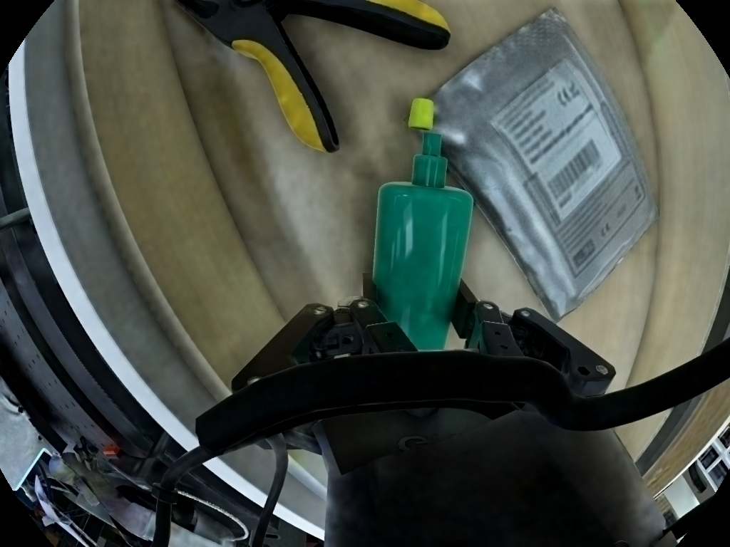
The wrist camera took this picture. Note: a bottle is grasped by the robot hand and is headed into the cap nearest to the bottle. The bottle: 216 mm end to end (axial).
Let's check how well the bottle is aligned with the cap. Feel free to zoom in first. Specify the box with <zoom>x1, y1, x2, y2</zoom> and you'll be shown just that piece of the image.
<zoom>380, 100, 480, 200</zoom>
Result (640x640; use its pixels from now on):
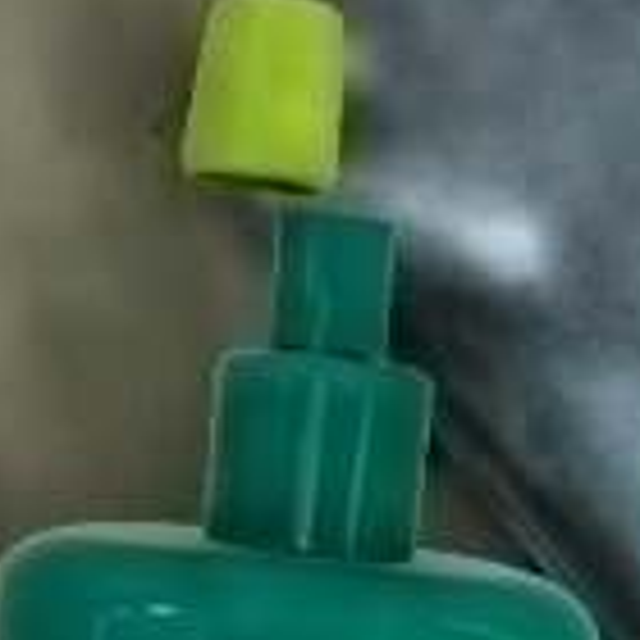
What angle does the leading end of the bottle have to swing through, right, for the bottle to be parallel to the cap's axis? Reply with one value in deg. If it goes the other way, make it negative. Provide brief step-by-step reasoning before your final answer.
Leading end at (336, 219)
20 mm back along its center line: (315, 479)
If it were straight, that would be at (298, 477)
The difference has a component of 16.7 px right
At about 13.39 px/mm, that's 16.7 / 13.39 = 1.2 mm
Its rear end leans asin(1.2 / 20) = 3° that way, so its leading end points left
Final answer: 3
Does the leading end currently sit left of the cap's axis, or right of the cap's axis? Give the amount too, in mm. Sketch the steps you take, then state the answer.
Leading end at (336, 219), cap at (256, 182)
Gap along the axis ≈ 2.3 mm
Pushed straight in, it lands at (340, 189)
Its miss has a component of 83.8 px right
Scale that way ≈ 13.45 px/mm
Offset = 83.8 / 13.45 = 6.2 mm
Final answer: Right, 6.2 mm
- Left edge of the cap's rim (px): (192, 173)
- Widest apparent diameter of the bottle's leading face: 117 px
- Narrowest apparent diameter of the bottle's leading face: 10 px
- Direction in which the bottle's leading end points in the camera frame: [0.05, -0.91, -0.40]
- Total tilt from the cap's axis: 4°
